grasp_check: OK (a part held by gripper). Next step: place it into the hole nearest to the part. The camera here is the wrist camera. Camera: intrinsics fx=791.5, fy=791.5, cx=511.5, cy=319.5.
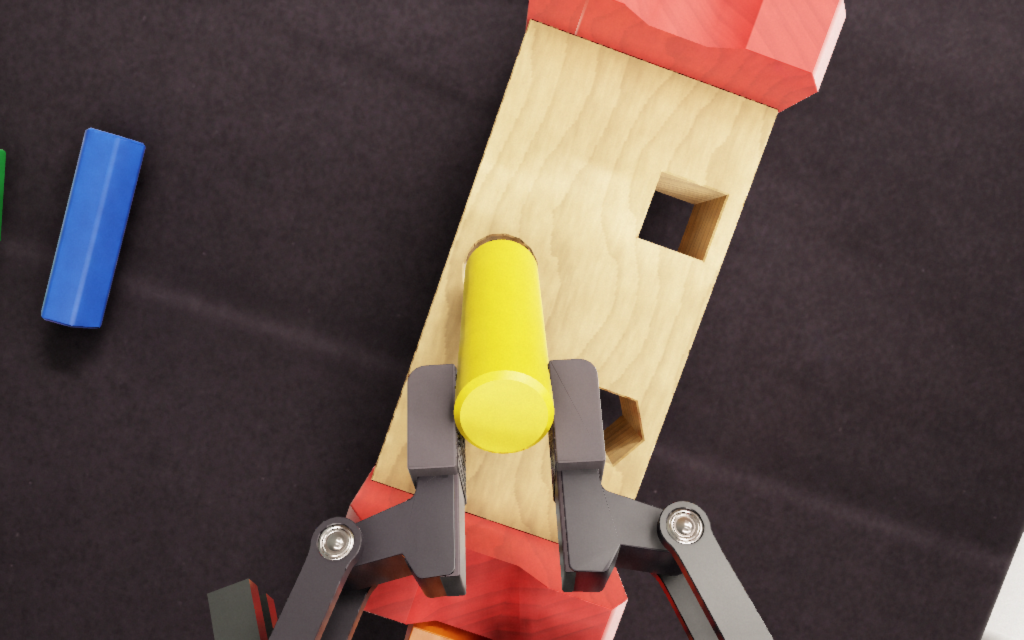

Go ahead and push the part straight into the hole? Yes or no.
No. Tilt the part's tail end 24° toward the top of the picture, pivoting on its leading end. Then slide it straight in.
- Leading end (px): (501, 271)
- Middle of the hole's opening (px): (500, 272)
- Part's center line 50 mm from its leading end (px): (503, 402)
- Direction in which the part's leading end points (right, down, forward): [-0.02, -0.47, 0.88]
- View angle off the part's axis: 24°
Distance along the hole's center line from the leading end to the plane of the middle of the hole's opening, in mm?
Hard to tell when looking along the axis: about 1 to 20 mm. A side view would settle it.
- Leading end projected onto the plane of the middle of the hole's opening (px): (501, 271)
